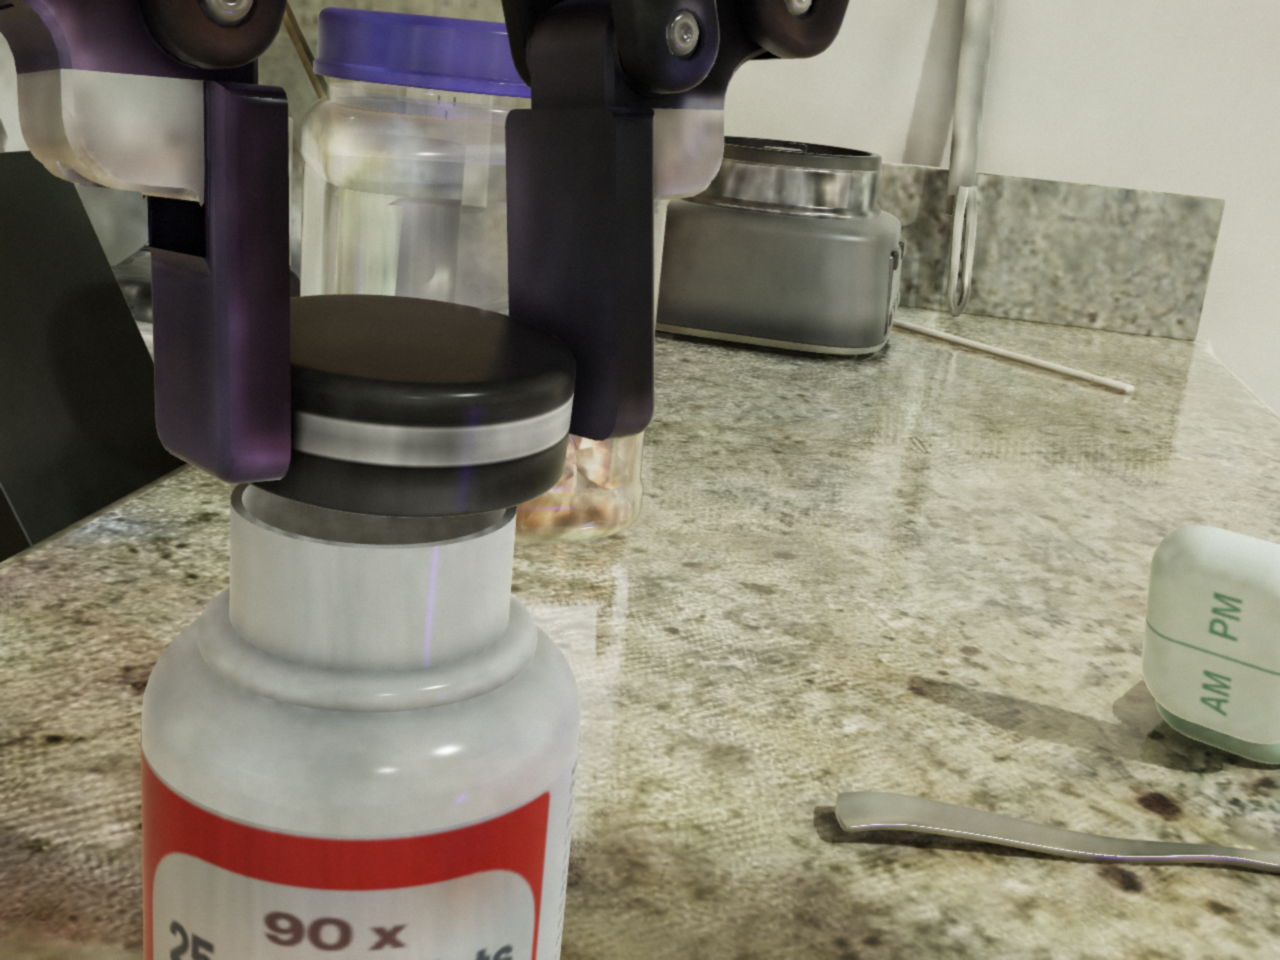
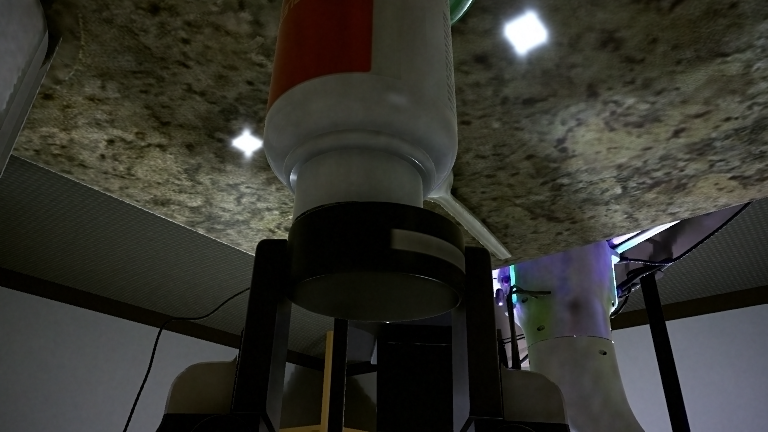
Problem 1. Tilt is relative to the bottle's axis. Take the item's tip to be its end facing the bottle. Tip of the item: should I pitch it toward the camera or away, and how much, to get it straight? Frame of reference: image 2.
Away, 3°
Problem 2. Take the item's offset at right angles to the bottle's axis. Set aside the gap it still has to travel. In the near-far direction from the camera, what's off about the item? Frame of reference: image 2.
It's too near the camera.
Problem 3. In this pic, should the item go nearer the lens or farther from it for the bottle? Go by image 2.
Farther
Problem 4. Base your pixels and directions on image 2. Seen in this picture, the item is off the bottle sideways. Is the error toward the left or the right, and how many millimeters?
Toward the right, 4 mm
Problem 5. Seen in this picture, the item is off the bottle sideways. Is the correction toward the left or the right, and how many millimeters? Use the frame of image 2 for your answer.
Toward the left, 4 mm
